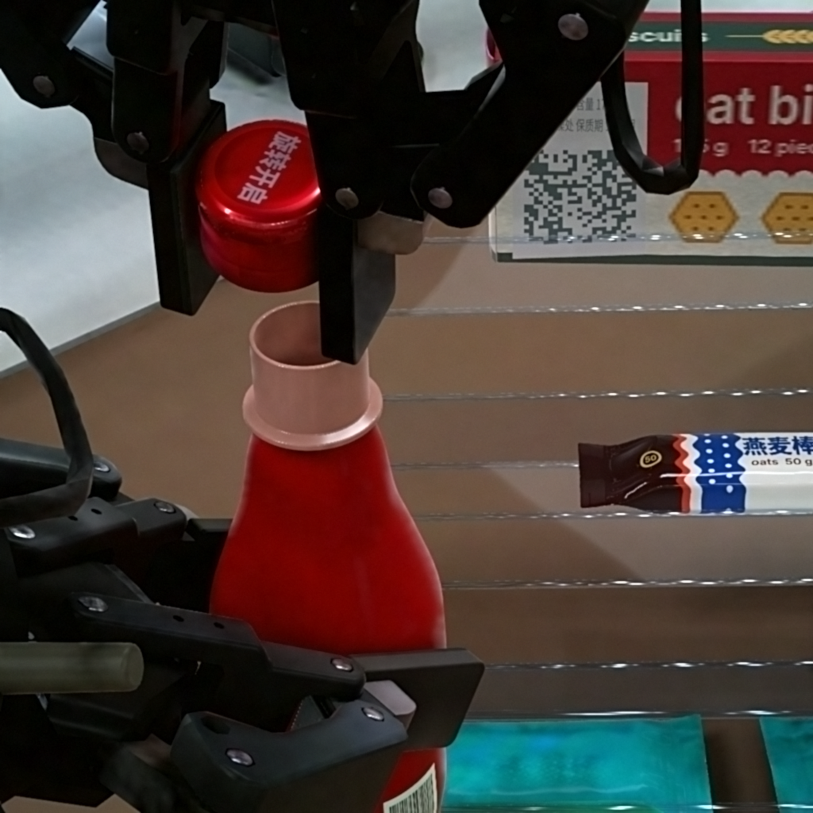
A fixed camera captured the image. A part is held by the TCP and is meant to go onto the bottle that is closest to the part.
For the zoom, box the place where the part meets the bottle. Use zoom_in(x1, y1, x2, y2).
zoom_in(70, 70, 530, 530)
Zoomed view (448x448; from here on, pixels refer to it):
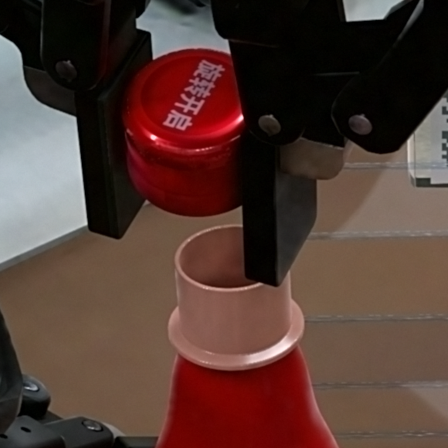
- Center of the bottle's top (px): [231, 256]
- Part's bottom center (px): [200, 162]
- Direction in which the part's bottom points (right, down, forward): [0.02, 0.60, 0.80]
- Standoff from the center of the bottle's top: 30 mm
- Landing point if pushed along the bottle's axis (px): [211, 286]
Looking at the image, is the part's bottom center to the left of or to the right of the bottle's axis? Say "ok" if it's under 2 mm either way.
Left
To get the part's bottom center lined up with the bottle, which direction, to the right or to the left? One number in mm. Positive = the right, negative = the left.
5
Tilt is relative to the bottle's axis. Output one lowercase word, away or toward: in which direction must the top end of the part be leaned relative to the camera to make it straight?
away
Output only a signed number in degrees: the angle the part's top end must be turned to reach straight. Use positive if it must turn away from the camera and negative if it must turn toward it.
16
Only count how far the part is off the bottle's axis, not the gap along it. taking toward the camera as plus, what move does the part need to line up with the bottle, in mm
-10 mm
